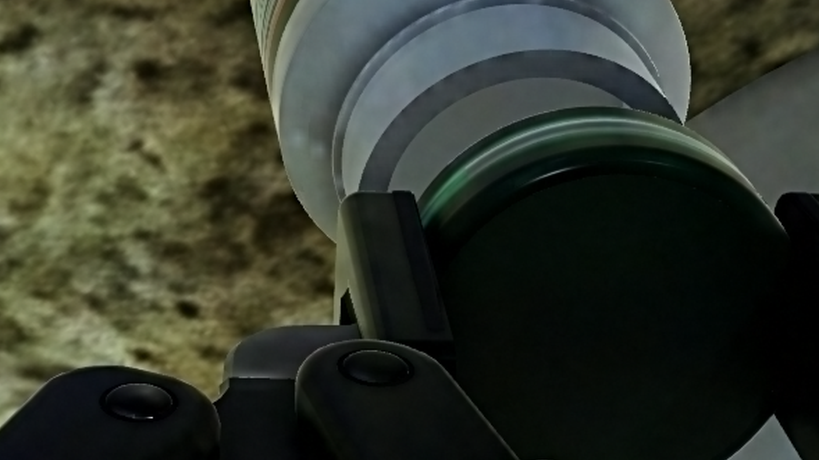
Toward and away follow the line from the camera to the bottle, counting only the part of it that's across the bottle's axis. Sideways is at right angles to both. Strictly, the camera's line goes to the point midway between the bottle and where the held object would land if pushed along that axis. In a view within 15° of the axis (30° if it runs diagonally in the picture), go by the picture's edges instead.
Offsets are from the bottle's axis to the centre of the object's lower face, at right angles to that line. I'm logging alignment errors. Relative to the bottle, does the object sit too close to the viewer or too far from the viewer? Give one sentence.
It sits too far from the viewer.
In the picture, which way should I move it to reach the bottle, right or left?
left
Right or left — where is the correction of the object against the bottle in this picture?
Left
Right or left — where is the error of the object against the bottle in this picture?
Right
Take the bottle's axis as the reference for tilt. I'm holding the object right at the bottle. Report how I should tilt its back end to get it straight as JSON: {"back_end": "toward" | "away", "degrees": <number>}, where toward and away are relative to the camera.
{"back_end": "away", "degrees": 10}
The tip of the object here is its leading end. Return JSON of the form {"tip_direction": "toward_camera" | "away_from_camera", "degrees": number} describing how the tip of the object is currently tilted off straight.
{"tip_direction": "away_from_camera", "degrees": 10}
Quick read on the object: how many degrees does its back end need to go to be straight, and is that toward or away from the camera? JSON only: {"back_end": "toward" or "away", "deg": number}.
{"back_end": "away", "deg": 10}
